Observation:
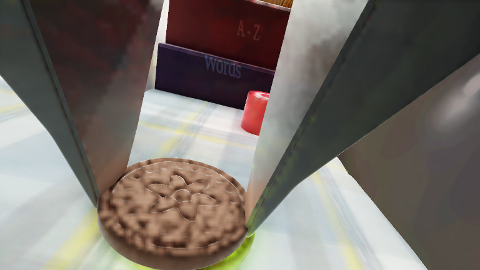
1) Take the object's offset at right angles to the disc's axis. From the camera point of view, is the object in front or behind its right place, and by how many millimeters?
In front, 3 mm

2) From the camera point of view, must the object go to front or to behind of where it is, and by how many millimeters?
To behind, 3 mm

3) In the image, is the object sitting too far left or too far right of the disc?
Left
